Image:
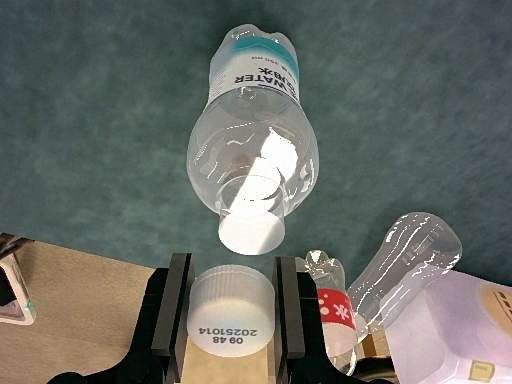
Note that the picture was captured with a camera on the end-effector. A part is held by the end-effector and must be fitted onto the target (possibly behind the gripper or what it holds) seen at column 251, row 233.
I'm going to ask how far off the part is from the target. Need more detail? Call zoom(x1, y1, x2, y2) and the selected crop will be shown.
zoom(100, 164, 320, 384)
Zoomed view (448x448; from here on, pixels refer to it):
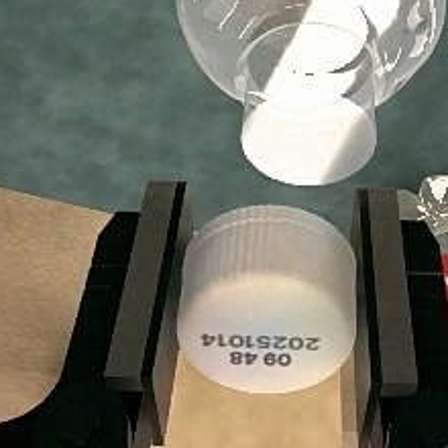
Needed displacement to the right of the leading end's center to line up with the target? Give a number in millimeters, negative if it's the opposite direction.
+6.0
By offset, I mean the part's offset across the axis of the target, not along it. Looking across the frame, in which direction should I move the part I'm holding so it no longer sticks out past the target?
To the right.
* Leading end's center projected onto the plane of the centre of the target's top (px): (275, 186)
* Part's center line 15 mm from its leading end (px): (266, 339)
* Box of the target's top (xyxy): [241, 90, 375, 185]
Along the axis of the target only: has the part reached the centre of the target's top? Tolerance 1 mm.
No
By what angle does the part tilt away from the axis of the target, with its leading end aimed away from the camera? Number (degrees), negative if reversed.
+9
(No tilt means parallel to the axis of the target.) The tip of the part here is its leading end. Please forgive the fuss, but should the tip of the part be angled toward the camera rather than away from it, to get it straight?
Yes
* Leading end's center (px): (270, 270)
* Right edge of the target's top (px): (376, 143)
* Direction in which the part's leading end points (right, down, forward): [-0.01, -0.51, 0.86]
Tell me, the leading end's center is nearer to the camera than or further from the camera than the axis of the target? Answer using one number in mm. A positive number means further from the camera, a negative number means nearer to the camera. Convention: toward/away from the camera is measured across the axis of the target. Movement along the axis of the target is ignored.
+13.2
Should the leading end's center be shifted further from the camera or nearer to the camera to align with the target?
Nearer
